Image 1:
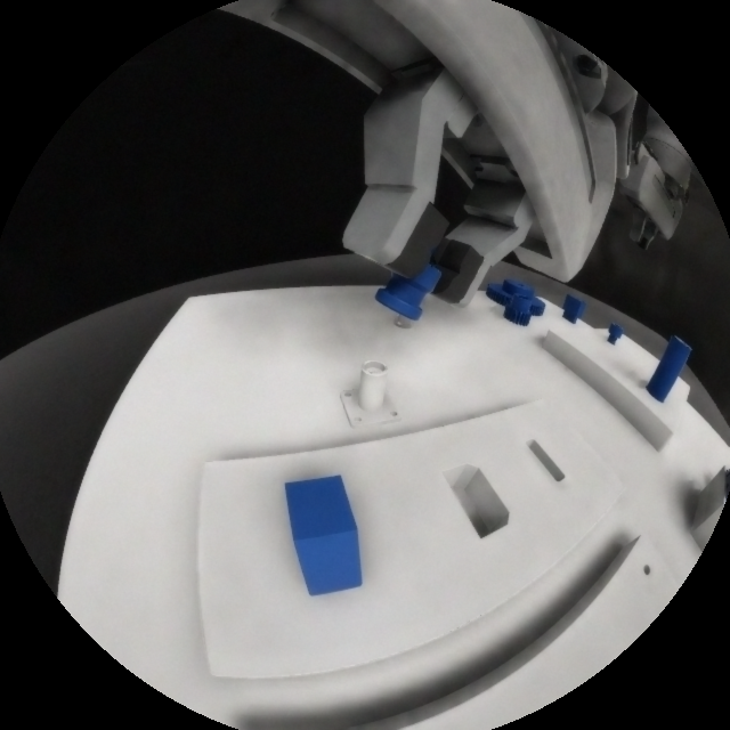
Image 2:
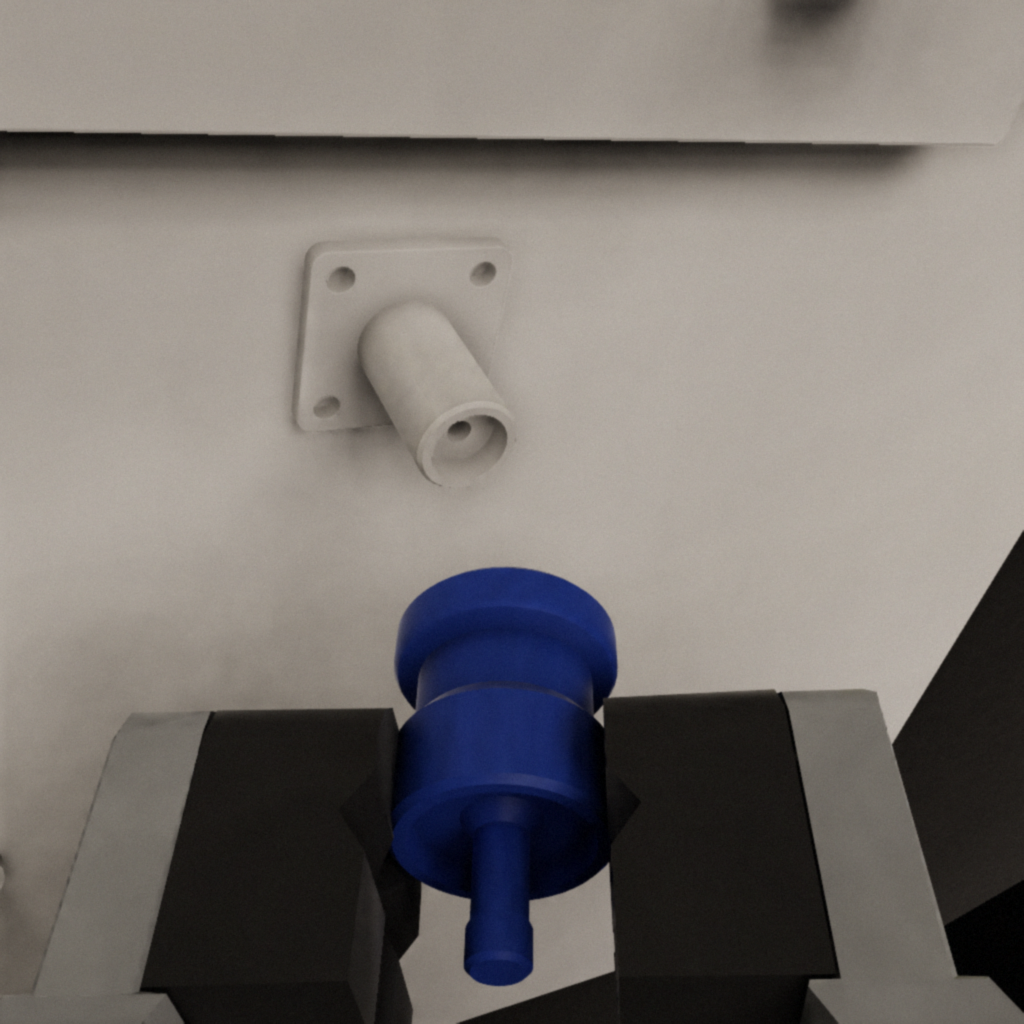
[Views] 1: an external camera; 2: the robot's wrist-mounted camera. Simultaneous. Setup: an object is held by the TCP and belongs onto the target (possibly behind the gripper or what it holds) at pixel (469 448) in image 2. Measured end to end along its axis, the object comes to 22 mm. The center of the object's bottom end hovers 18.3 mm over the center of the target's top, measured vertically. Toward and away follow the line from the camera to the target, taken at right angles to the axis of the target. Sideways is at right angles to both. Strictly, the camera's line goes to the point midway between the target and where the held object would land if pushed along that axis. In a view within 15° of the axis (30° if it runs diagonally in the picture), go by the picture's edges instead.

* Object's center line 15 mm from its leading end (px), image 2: [501, 842]
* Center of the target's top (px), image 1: [375, 367]
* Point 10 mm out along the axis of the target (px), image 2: [522, 533]
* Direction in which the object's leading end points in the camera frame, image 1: [-0.45, 0.84, 0.32]
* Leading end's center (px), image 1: [396, 309]
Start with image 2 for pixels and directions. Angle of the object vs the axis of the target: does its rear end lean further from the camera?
No
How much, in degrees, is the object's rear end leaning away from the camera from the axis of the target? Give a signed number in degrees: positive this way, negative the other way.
-9.8
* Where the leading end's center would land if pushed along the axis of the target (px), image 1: [387, 363]
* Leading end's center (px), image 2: [506, 638]
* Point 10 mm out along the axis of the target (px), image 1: [378, 338]
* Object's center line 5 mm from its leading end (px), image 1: [404, 294]
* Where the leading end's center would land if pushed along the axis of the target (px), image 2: [411, 466]
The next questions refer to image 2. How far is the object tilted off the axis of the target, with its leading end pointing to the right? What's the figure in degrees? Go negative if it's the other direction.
+22.3
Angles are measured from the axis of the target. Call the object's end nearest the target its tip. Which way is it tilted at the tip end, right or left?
right
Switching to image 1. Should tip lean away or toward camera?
away
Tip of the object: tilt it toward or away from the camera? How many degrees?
Away, 14.2°
